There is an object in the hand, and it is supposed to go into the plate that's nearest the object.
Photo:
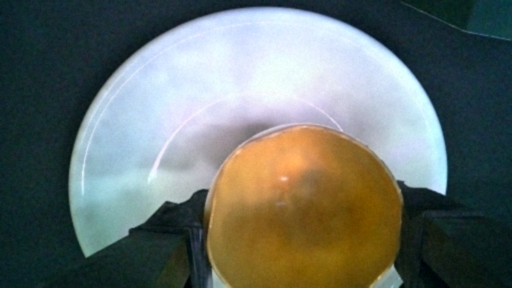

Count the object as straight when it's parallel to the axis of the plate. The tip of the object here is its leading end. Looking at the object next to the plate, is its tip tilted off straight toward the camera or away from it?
Its tip is tilted off away from the camera.
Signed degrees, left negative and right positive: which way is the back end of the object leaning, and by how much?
+3°
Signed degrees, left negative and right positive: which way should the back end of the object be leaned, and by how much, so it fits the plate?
-3°
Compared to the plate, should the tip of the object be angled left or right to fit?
Right.
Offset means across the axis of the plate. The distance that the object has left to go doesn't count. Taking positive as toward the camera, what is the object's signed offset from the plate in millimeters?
+1 mm
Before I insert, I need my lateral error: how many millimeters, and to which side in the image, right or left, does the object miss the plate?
6 mm, right
